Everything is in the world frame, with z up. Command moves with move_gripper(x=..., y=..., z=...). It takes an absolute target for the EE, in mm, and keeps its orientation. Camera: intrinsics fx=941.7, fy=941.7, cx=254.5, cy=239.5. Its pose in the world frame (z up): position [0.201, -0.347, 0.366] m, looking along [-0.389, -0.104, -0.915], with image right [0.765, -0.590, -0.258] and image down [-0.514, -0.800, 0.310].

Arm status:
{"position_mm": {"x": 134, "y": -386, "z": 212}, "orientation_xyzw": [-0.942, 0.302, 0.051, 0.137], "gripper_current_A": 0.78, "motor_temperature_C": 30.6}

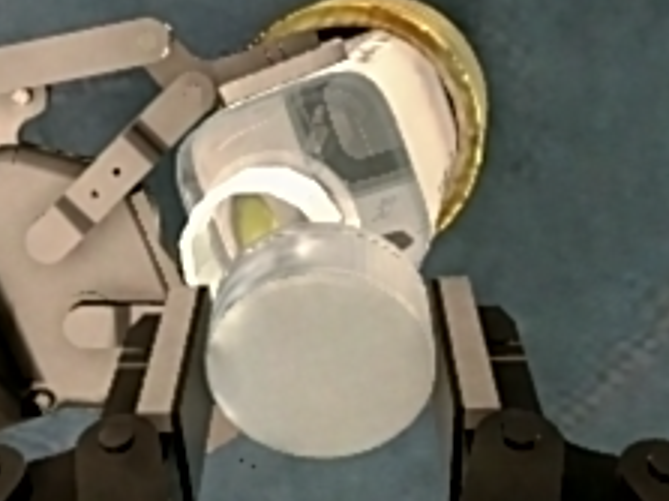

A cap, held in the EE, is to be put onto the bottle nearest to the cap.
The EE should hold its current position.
move_gripper(x=134, y=-386, z=212)
